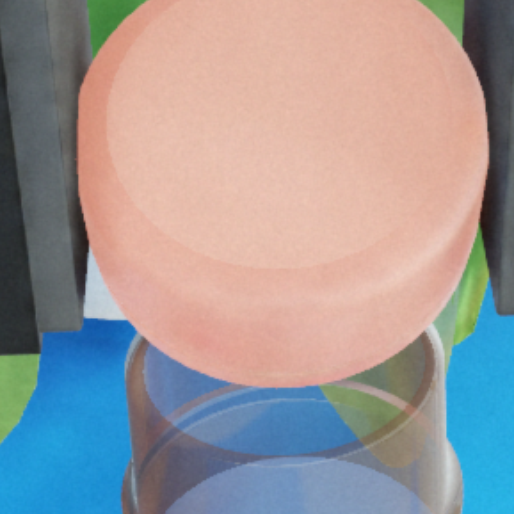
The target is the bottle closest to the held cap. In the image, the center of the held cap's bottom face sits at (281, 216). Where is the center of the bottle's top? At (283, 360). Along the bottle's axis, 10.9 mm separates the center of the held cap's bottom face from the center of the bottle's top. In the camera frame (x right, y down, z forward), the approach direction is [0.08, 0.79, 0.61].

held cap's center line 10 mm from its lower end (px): (279, 150)
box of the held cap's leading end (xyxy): [91, 56, 472, 391]
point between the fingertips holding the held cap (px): (282, 216)
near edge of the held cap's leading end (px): (289, 391)
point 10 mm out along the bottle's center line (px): (278, 258)
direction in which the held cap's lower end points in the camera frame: [0.06, 0.44, 0.90]
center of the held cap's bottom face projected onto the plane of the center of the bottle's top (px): (286, 326)
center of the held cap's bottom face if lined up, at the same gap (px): (277, 249)
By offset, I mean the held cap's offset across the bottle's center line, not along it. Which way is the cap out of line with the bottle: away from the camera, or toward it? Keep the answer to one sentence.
It is out of line away from the camera.
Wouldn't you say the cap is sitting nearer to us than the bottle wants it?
No
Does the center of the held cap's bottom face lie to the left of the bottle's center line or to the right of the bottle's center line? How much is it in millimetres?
right, 0.4 mm
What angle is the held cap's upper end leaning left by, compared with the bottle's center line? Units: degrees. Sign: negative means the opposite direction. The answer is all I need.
-1
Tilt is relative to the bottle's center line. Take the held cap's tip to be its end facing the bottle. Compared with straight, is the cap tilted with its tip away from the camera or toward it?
It's tilted with its tip away from the camera.
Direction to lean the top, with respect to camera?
Away from the camera.
